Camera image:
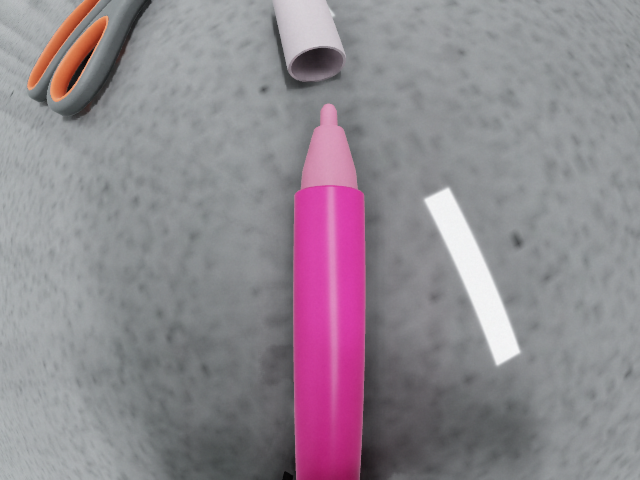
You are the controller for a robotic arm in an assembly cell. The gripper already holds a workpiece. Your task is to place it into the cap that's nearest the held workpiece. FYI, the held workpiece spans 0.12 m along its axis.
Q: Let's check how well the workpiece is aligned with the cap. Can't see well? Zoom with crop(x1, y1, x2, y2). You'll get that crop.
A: crop(210, 0, 420, 210)
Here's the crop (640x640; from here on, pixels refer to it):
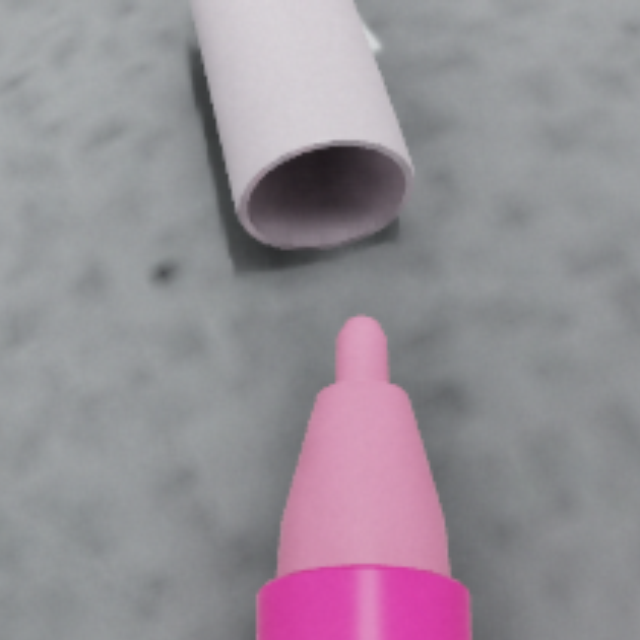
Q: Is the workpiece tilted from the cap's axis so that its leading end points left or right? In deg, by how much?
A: right, 12°
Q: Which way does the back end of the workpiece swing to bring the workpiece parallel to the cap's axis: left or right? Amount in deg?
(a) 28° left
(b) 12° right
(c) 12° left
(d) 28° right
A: b
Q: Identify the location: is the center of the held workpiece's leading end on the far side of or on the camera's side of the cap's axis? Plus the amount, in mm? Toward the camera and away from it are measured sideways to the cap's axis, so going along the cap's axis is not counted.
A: camera's side, 2 mm
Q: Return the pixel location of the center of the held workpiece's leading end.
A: [361, 324]
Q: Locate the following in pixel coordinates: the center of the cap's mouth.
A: [327, 198]
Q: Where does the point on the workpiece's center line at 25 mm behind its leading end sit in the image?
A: [363, 624]
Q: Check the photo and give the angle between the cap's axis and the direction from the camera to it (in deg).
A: 52°
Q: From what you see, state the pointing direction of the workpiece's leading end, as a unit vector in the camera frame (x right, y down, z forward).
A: [0.00, -0.99, 0.11]
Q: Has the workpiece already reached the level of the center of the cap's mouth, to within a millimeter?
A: no
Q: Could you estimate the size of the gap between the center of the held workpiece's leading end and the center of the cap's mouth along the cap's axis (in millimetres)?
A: 15 mm
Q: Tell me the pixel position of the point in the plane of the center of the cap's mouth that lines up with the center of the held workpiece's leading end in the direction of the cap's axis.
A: [323, 186]
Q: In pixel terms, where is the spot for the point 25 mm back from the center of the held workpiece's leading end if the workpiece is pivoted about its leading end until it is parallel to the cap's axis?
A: [435, 615]
